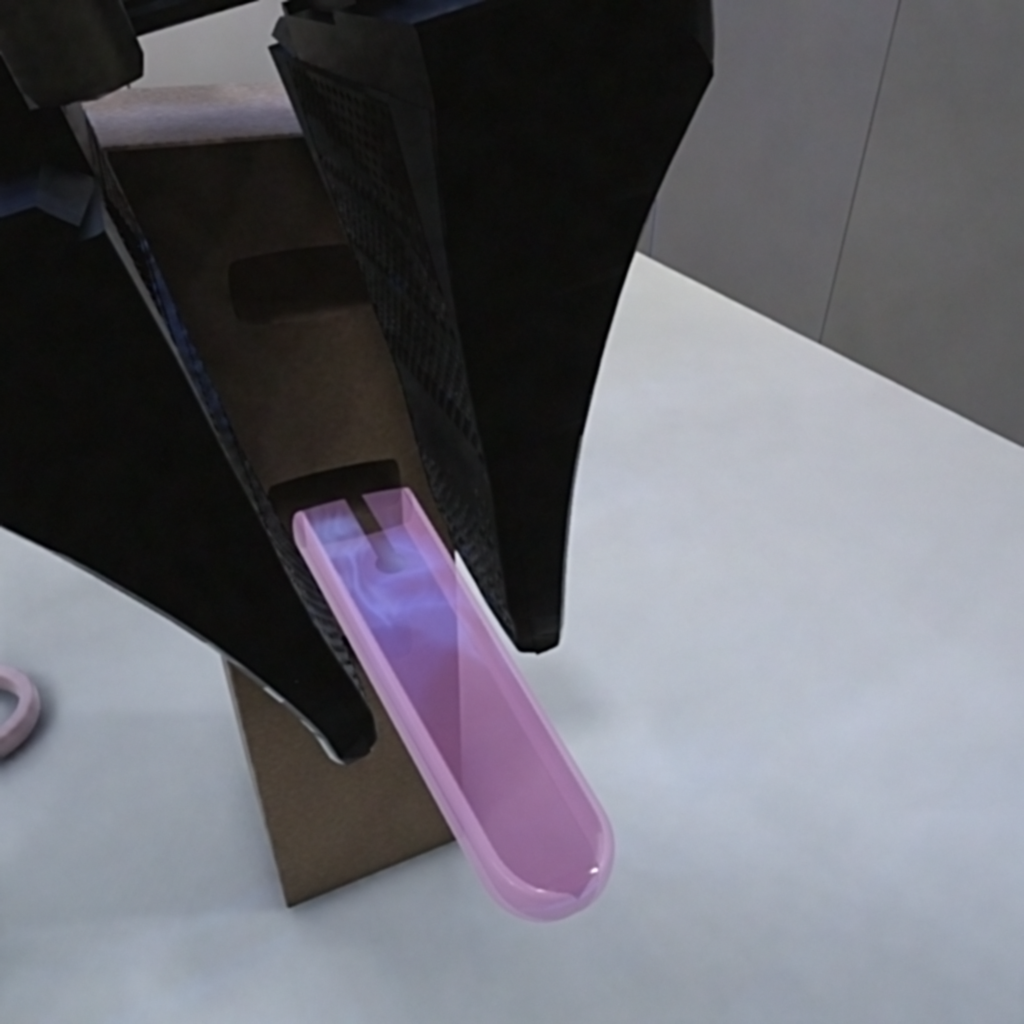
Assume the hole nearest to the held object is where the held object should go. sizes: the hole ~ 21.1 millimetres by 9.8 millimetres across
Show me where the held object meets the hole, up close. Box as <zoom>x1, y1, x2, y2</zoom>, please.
<zoom>150, 300, 710, 860</zoom>
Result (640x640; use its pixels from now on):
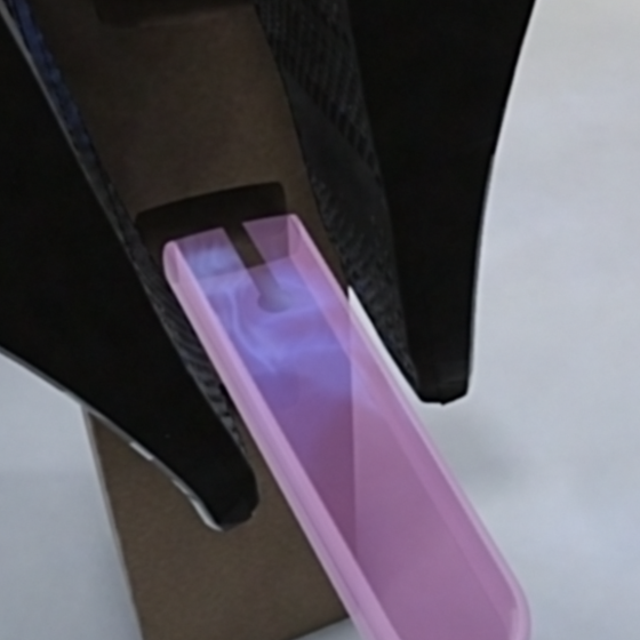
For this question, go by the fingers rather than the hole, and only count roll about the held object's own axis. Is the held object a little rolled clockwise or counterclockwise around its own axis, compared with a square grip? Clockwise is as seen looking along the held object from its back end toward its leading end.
Clockwise
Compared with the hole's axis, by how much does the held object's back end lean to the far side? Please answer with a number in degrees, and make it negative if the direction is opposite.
1
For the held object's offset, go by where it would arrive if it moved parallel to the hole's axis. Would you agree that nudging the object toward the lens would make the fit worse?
No
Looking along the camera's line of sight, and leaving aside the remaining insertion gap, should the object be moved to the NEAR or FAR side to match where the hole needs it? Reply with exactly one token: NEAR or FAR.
NEAR
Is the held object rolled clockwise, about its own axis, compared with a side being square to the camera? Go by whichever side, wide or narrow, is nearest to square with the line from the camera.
Yes
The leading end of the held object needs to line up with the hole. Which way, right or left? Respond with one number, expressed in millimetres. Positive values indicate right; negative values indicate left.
-1
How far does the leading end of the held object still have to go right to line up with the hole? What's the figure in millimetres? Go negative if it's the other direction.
-1
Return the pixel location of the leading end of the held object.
[234, 248]
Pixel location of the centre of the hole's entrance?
[213, 223]
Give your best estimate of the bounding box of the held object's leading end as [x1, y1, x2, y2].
[163, 214, 300, 283]
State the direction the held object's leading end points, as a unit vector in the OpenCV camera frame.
[-0.44, -0.53, 0.72]
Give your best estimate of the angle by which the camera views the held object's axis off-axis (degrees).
38°
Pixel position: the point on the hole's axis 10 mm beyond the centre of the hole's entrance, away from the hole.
[235, 261]
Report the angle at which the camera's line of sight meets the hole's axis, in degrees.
35°
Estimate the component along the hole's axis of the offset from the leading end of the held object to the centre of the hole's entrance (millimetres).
5 mm
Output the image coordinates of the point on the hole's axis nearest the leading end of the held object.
[224, 242]
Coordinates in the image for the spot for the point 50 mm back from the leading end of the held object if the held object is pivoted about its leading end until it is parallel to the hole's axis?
[388, 518]
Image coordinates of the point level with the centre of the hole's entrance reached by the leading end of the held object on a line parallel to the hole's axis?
[223, 229]
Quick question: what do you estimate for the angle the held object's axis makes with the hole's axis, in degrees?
1°
